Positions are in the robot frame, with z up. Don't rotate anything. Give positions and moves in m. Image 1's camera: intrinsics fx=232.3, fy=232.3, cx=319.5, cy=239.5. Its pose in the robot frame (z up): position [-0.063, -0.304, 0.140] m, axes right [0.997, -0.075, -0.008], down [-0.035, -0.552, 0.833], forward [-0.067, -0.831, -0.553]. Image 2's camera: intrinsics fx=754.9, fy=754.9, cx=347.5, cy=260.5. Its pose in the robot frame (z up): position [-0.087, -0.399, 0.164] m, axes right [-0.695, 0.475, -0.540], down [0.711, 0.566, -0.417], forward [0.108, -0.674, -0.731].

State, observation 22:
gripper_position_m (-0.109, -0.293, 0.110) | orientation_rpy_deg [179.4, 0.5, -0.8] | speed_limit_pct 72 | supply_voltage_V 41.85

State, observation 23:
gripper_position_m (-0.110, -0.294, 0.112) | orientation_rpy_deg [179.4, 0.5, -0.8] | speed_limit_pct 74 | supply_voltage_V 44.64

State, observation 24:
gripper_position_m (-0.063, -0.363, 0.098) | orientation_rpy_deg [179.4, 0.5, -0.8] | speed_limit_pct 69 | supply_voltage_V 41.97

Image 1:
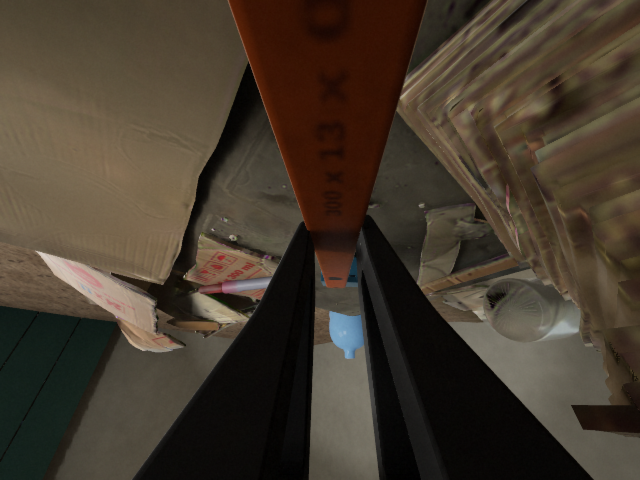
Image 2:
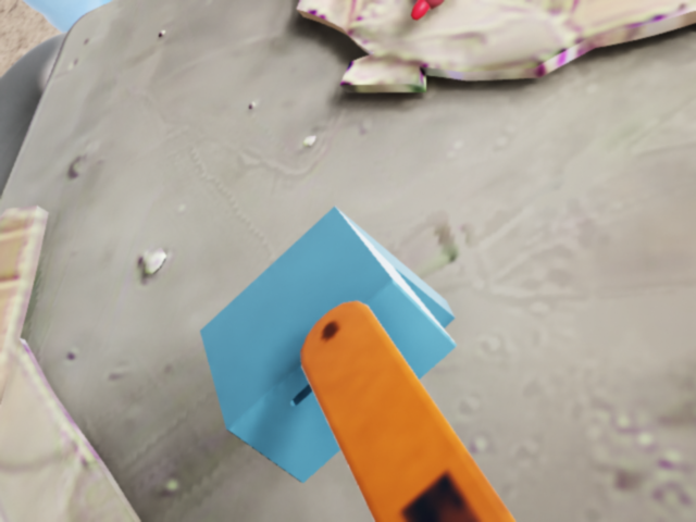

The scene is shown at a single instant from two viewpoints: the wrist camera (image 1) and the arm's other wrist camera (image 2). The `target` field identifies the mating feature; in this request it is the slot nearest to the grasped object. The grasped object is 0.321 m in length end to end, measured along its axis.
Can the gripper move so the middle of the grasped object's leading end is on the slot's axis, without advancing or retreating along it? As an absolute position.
(-0.054, -0.360, 0.089)
